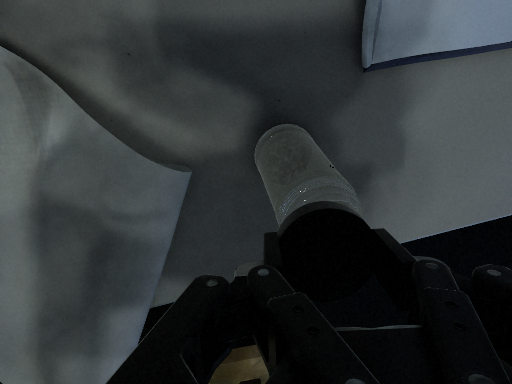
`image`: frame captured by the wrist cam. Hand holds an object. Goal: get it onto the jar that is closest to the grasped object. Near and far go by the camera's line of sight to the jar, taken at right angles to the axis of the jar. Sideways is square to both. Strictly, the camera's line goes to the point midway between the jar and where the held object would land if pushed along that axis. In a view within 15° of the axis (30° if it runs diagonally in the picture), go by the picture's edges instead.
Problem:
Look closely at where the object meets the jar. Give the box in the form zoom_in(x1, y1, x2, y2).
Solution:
zoom_in(230, 160, 400, 330)
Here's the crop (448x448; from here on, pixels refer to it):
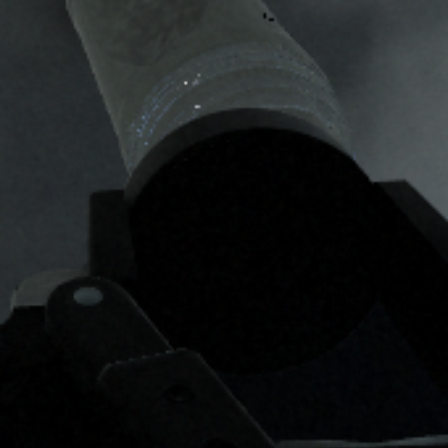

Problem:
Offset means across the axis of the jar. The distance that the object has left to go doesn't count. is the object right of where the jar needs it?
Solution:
no

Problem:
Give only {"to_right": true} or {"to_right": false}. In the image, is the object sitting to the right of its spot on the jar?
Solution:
{"to_right": false}
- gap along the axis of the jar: 8.8 mm
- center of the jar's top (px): x=259, y=184
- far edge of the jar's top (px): x=292, y=249

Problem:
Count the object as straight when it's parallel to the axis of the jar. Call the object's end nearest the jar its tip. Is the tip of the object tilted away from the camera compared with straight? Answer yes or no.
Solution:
yes

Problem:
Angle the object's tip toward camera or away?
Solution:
toward
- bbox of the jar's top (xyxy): [156, 96, 358, 263]
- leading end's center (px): x=242, y=228
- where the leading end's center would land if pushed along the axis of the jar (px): x=227, y=200
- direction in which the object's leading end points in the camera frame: [0.00, -0.26, 0.96]
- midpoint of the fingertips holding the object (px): x=243, y=227
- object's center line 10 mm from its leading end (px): x=252, y=251
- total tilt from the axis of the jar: 19.2°
